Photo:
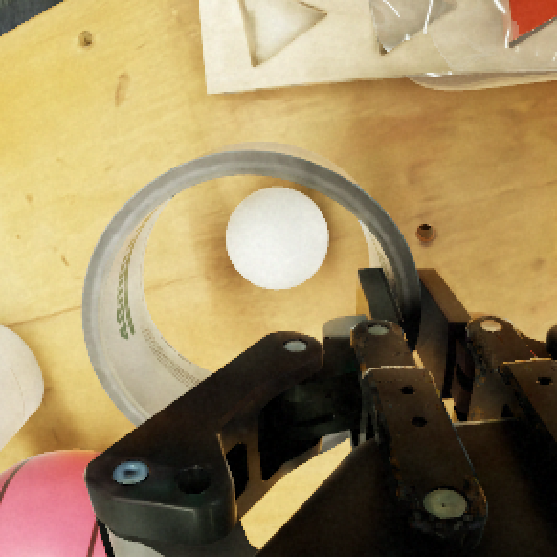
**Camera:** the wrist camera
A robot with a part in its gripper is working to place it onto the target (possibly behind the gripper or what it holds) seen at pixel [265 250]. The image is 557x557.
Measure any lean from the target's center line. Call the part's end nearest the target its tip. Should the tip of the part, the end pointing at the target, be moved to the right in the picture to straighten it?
Yes

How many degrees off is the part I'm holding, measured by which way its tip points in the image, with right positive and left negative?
-12°

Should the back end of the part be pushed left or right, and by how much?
Left, 12°

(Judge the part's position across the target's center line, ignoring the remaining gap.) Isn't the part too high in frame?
No
